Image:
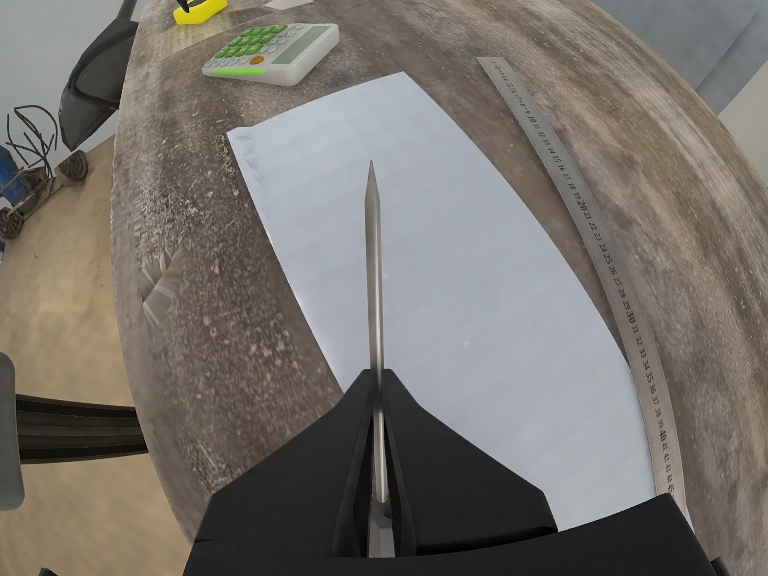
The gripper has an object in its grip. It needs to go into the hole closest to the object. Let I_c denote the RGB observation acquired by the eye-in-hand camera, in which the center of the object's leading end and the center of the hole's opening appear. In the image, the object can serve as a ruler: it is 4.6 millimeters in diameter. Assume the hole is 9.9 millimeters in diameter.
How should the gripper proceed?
Shift the object 4.8 mm to the right and 2.6 mm nearer to the camera. Then push it straight in.
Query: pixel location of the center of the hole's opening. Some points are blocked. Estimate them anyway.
[393, 510]
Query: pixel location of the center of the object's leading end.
[382, 499]
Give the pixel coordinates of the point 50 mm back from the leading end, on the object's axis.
[378, 410]
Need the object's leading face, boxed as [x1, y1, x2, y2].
[376, 496, 387, 503]
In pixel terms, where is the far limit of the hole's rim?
[393, 502]
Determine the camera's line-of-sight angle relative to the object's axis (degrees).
38.9 degrees
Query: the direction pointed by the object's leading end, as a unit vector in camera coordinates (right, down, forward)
[0.02, 0.97, 0.26]
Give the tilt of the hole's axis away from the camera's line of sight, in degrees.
37.2 degrees
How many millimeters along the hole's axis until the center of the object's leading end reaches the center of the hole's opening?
4.7 mm
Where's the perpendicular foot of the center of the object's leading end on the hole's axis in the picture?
[393, 504]
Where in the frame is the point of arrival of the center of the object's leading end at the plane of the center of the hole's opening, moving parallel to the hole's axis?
[382, 506]
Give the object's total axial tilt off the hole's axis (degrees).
0.7 degrees
